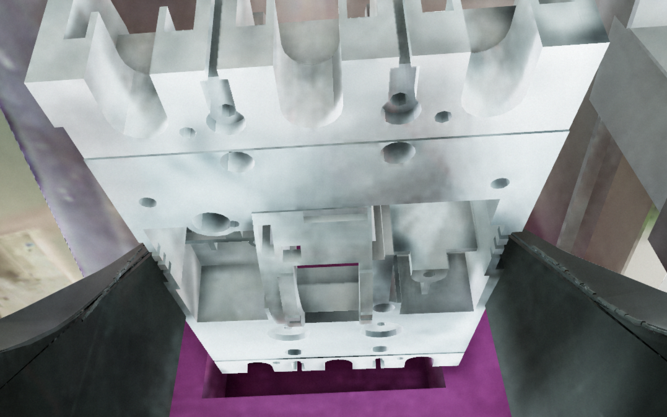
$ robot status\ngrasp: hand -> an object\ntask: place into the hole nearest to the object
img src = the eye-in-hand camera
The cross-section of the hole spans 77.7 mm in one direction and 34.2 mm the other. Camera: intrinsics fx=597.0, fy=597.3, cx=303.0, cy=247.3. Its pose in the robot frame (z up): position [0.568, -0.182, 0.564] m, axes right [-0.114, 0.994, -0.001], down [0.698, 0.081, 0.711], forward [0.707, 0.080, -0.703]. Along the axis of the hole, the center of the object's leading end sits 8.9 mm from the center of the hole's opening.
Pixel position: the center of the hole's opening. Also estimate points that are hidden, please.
(321, 348)

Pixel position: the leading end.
(337, 324)

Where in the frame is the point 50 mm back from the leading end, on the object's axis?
(330, 253)

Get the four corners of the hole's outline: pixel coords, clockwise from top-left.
(212, 314), (429, 302), (445, 387), (201, 398)

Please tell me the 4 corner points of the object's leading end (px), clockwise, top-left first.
(227, 286), (446, 277), (458, 365), (222, 373)

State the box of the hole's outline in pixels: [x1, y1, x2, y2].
[201, 302, 445, 398]

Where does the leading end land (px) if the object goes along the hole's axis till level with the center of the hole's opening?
(338, 340)

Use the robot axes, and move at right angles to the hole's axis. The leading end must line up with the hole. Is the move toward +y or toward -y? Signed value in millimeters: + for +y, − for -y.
-5.7

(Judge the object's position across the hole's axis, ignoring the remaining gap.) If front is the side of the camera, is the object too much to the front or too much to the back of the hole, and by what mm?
Too much to the back, 2.9 mm.

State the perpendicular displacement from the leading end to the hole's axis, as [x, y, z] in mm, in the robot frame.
[1.1, -5.7, 3.1]

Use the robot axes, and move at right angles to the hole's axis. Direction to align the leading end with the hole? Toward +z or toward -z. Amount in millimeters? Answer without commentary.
+z, 3.1 mm

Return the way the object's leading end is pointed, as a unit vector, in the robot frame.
[0.94, 0.19, -0.28]

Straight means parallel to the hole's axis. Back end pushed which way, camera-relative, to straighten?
Away from the camera.

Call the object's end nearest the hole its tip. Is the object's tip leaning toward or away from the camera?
It's leaning away from the camera.

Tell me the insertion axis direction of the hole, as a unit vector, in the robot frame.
[0.98, 0.19, 0.00]

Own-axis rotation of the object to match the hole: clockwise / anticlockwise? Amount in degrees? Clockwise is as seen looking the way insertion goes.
Anticlockwise, 1°
